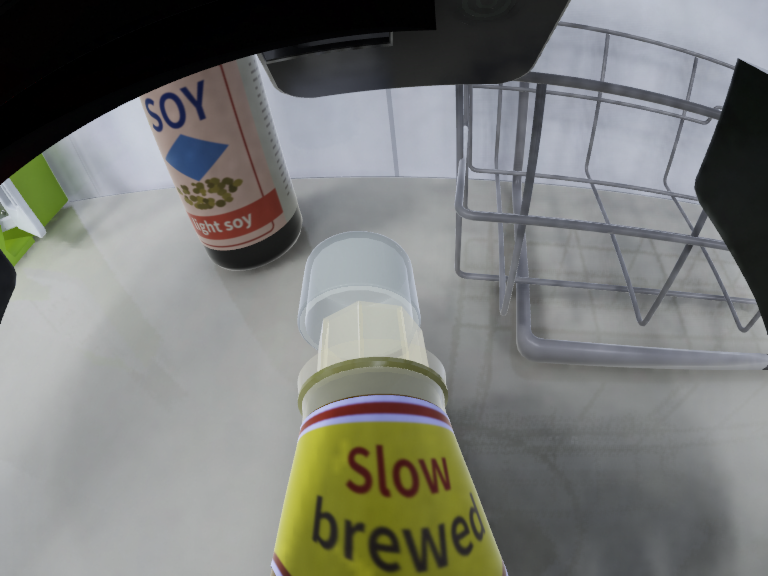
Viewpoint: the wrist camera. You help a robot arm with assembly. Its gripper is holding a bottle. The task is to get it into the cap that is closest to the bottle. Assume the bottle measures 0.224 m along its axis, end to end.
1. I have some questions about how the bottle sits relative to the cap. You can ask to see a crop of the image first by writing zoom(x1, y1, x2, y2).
zoom(220, 136, 660, 576)
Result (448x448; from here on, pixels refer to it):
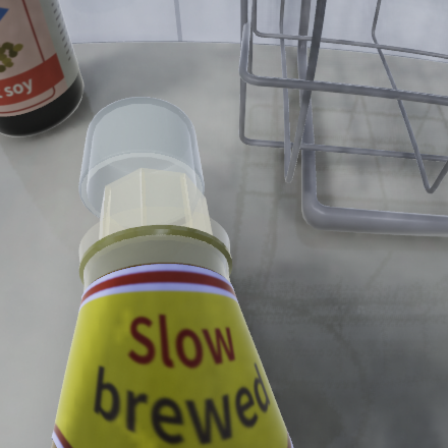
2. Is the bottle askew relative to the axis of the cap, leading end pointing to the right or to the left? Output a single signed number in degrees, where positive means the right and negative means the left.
-1
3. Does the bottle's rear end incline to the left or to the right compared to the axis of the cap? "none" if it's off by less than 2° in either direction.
none
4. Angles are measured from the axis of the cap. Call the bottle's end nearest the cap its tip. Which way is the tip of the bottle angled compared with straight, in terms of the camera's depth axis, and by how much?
Away from the camera, 6°
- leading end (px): [152, 206]
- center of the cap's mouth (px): [141, 194]
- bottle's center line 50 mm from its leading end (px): [166, 413]
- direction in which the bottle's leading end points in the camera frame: [-0.07, -0.65, 0.75]
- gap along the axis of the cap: 3.6 mm
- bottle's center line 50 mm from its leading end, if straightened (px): [161, 417]
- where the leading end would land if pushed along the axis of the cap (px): [151, 194]
